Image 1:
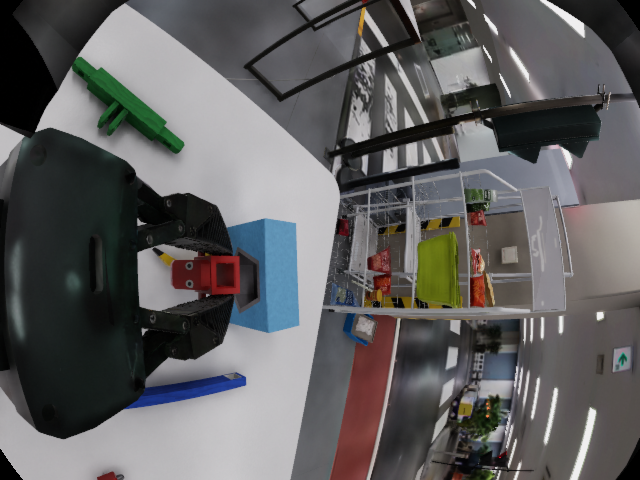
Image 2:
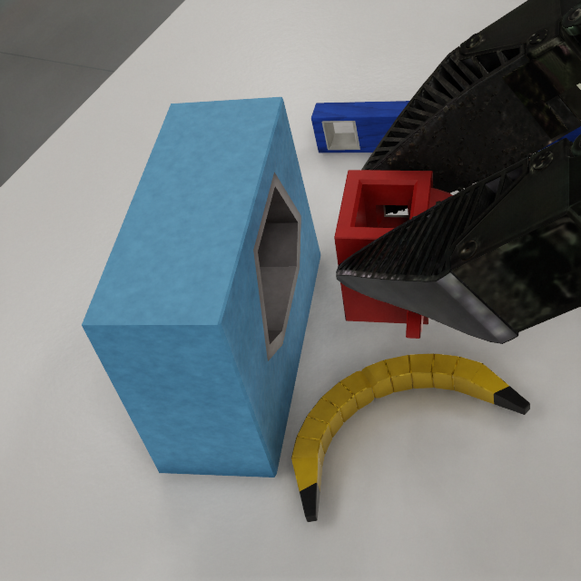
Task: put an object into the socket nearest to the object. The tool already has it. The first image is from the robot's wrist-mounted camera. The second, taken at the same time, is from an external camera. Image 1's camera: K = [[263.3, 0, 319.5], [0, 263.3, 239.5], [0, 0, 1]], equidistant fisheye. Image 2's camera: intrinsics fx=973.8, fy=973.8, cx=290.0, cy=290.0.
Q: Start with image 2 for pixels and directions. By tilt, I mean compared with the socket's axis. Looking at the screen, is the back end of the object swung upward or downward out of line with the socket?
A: downward
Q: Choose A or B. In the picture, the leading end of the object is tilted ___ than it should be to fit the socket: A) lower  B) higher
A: B
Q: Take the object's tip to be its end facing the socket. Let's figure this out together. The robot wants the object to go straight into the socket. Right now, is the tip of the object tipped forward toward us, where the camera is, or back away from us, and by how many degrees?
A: Forward toward us, 2 degrees.
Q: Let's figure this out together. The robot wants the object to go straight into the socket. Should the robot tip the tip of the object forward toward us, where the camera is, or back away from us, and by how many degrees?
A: Back away from us, 2 degrees.
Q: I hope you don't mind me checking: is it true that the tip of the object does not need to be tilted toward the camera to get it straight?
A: Yes
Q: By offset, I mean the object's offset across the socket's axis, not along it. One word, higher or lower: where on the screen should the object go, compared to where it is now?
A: lower
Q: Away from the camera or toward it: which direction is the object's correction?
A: Away from the camera.
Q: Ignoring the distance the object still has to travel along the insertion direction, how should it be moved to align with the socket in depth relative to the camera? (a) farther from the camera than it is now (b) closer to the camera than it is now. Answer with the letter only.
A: a
